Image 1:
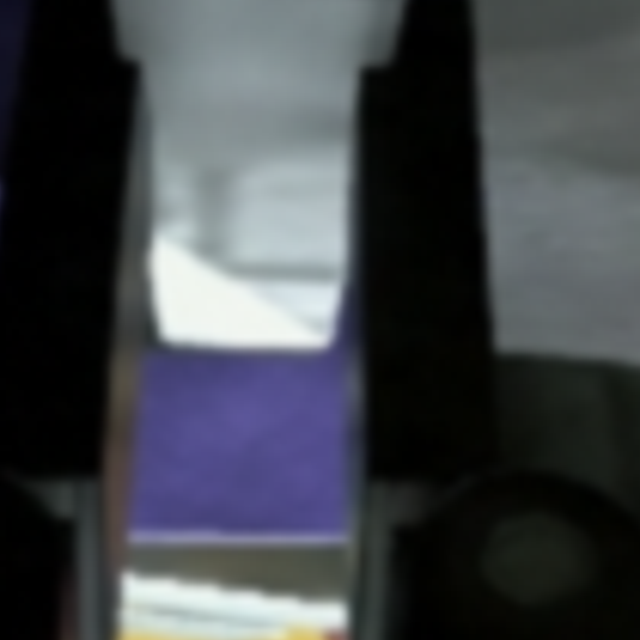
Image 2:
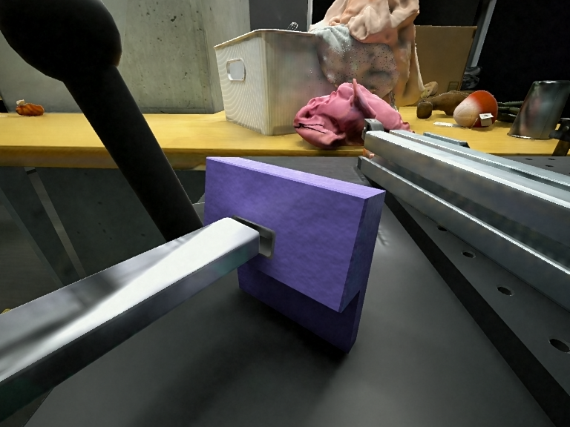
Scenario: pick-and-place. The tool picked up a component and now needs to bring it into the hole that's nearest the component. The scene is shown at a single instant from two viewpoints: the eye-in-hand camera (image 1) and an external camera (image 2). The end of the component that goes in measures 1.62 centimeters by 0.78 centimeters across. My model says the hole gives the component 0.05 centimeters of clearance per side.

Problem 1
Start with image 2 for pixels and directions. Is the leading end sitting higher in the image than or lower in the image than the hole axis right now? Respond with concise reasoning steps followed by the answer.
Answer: Leading end at (244, 233), hole at (251, 236)
Gap along the axis ≈ 0.9 mm
Pushed straight in, it lands at (246, 232)
Its miss has a component of 5.2 px toward the top of the picture
Scale that way ≈ 3.02 px/mm
Offset = 5.2 / 3.02 = 1.7 mm
=> higher
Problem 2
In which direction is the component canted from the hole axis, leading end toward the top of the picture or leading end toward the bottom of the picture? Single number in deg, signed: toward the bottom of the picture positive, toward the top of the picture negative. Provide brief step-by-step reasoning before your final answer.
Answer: Leading end at (244, 233)
50 mm back along its center line: (49, 335)
If it were straight, that would be at (38, 301)
The difference has a component of 36.9 px toward the bottom of the picture
At about 5.71 px/mm, that's 36.9 / 5.71 = 6.5 mm
Its back end leans asin(6.5 / 50) = 7° that way, so its leading end points toward the top of the picture
=> -7
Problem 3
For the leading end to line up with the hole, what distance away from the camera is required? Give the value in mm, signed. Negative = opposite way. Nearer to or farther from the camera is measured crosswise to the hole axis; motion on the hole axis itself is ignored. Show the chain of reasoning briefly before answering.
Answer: Leading end at (244, 233), hole at (251, 236)
Gap along the axis ≈ 0.9 mm
Pushed straight in, it lands at (246, 232)
Its miss has a component of 3.6 px further from the camera
Scale that way ≈ 2.11 px/mm
Offset = 3.6 / 2.11 = 1.7 mm
=> -1.7
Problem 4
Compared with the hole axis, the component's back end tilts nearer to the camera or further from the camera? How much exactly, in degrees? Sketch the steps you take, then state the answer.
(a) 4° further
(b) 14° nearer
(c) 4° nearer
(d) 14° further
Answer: If it were straight, the component would be seen about 47° from end-on
It's seen about 51° from end-on
Its back end leans 51 - 47 = 4° further from the camera, so its leading end points nearer to the camera
=> a
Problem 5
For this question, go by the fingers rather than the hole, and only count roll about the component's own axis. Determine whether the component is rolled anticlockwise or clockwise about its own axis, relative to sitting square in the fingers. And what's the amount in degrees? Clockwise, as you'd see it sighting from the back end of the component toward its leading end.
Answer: 0°
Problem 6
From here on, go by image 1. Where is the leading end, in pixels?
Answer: (248, 306)
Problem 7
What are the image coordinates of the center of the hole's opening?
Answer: (223, 300)
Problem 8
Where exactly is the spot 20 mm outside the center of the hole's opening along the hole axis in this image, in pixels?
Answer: (226, 296)
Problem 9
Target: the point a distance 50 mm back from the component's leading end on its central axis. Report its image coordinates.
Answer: (256, 200)
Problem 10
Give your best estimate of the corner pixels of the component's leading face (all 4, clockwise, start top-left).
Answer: (168, 262), (332, 266), (329, 349), (164, 345)
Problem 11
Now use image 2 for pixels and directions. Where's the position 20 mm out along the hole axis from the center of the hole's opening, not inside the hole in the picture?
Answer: (199, 254)
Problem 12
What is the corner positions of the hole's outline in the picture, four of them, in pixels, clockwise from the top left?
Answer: (234, 216), (273, 232), (270, 257), (232, 239)
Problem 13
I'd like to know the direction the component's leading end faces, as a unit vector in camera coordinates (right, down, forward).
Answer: [0.58, -0.31, 0.76]
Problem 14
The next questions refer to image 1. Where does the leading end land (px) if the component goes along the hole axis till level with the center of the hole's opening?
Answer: (248, 306)
